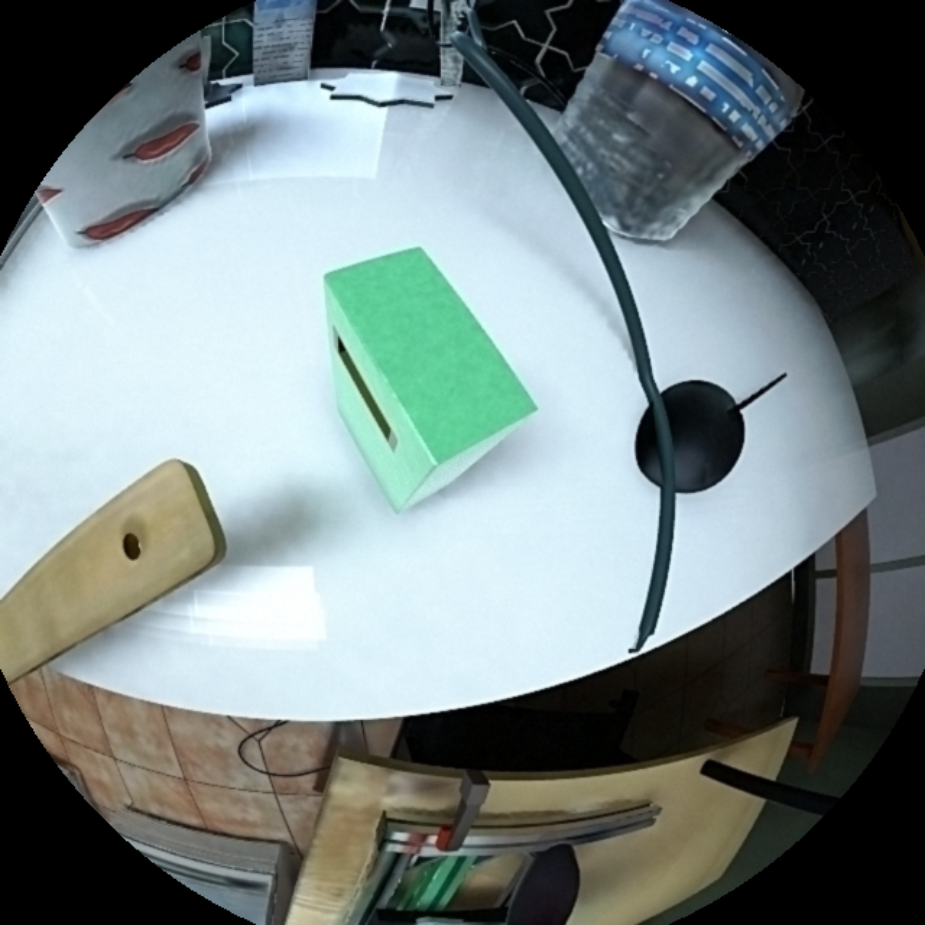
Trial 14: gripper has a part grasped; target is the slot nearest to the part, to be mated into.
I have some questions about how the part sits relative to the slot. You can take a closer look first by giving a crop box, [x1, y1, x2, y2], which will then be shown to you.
[30, 300, 470, 740]
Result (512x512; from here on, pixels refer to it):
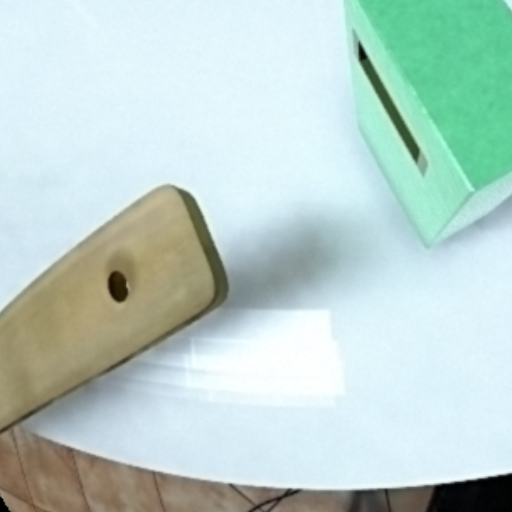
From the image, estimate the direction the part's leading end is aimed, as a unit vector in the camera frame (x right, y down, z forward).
[0.82, -0.46, 0.33]
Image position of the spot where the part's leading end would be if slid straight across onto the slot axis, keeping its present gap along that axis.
x=192, y=205
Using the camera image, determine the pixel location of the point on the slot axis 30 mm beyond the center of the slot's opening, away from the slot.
x=248, y=171
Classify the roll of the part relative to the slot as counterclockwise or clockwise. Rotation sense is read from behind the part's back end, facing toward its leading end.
clockwise
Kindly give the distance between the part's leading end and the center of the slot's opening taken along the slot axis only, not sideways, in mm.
43
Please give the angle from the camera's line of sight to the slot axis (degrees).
78
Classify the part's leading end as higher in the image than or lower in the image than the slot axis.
lower
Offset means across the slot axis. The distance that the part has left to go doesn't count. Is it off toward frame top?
No
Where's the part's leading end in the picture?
x=204, y=235
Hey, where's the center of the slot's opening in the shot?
x=386, y=100
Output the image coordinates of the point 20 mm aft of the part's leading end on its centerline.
x=132, y=280
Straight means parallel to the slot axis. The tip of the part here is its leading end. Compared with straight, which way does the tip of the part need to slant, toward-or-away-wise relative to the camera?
Away from the camera
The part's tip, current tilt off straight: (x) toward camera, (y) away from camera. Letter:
x
